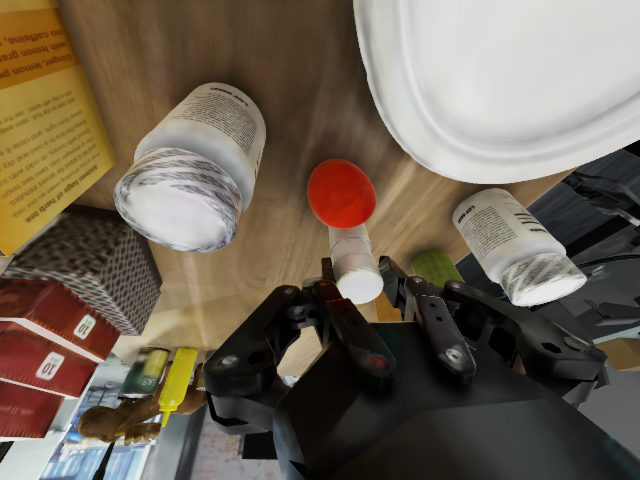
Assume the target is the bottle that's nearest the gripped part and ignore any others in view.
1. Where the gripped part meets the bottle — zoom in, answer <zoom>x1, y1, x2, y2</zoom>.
<zoom>310, 230, 410, 330</zoom>
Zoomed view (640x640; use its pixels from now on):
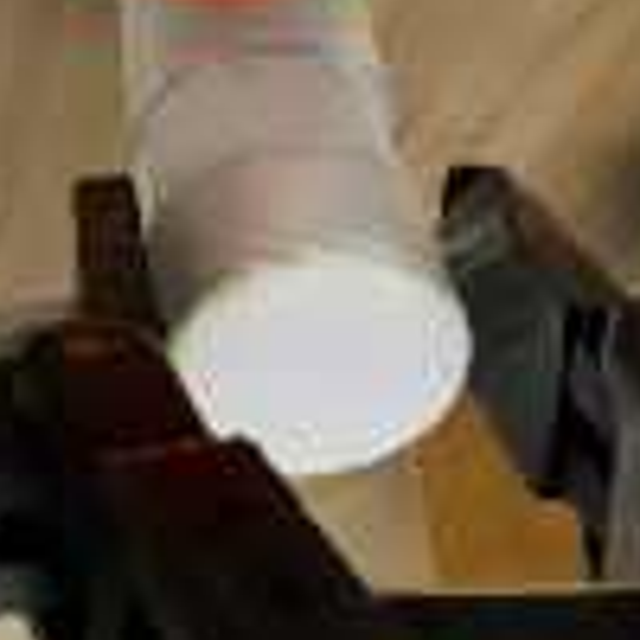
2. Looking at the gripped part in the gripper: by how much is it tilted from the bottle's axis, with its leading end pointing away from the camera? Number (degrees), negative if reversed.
13
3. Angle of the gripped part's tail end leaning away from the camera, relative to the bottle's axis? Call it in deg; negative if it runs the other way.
-13
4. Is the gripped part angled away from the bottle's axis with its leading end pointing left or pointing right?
Left
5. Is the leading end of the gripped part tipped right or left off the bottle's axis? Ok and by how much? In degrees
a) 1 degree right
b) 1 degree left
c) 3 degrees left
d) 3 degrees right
c
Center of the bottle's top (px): [278, 216]
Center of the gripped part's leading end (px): [284, 248]
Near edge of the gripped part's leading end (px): [262, 137]
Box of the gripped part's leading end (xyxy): [142, 133, 427, 351]
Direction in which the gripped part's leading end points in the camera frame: [-0.05, -0.57, 0.82]
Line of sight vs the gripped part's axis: 43 degrees
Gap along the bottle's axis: 5.8 mm
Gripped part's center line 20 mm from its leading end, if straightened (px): [313, 405]
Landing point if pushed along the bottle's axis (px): [277, 207]
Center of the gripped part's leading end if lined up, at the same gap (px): [285, 257]
